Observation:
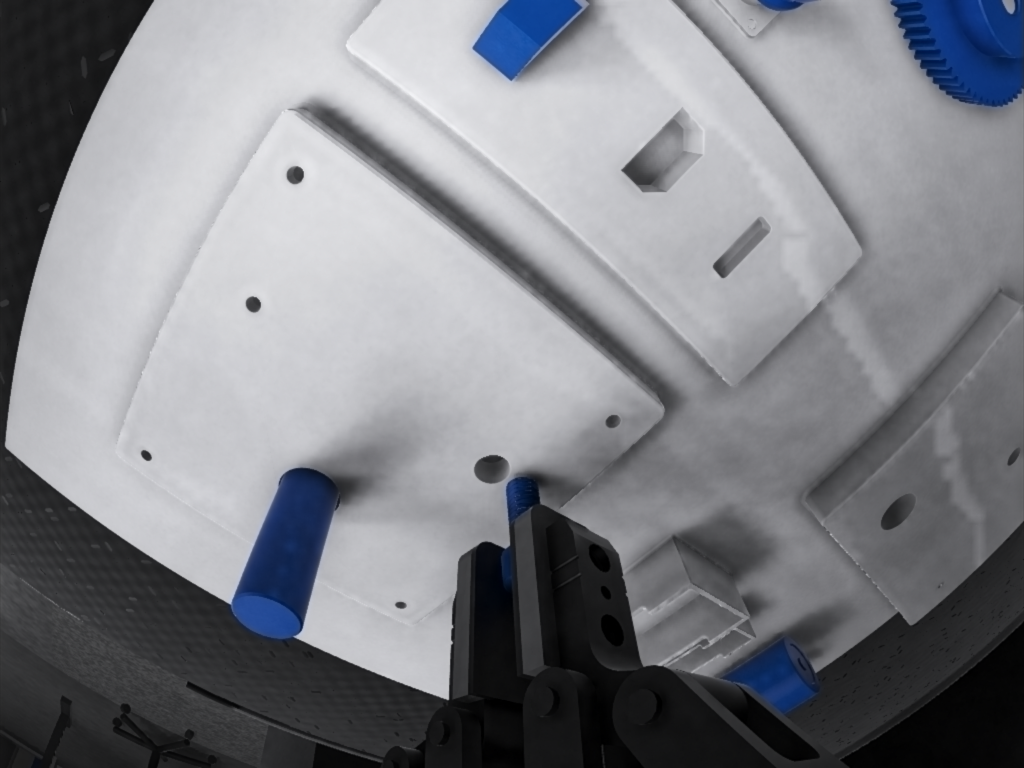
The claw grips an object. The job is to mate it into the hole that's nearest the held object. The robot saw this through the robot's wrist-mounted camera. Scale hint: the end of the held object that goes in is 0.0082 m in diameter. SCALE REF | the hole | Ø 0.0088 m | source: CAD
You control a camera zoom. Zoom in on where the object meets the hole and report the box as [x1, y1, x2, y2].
[470, 410, 620, 560]
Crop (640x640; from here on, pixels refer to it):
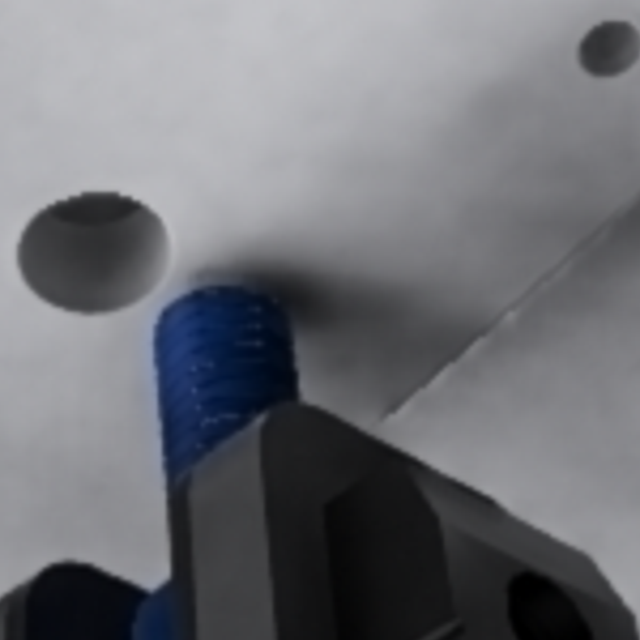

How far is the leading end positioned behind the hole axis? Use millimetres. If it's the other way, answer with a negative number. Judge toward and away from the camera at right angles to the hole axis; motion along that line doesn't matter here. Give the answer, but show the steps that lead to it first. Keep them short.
Leading end at (221, 325), hole at (95, 255)
Gap along the axis ≈ 1.5 mm
Pushed straight in, it lands at (219, 309)
Its miss has a component of 65.0 px away from the viewer
Scale that way ≈ 13.11 px/mm
Offset = 65.0 / 13.11 = 5.0 mm
So: 5.0

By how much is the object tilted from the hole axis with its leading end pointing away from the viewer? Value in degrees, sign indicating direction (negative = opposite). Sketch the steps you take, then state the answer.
If it were straight, the object would be seen about 40° from end-on
It's seen about 51° from end-on
Its tail end leans 51 - 40 = 11° away from the viewer, so its leading end points toward the viewer
So: -11

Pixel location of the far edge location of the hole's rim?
(102, 313)

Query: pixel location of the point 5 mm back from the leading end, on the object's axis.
(228, 392)

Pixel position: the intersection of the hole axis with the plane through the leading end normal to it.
(96, 271)
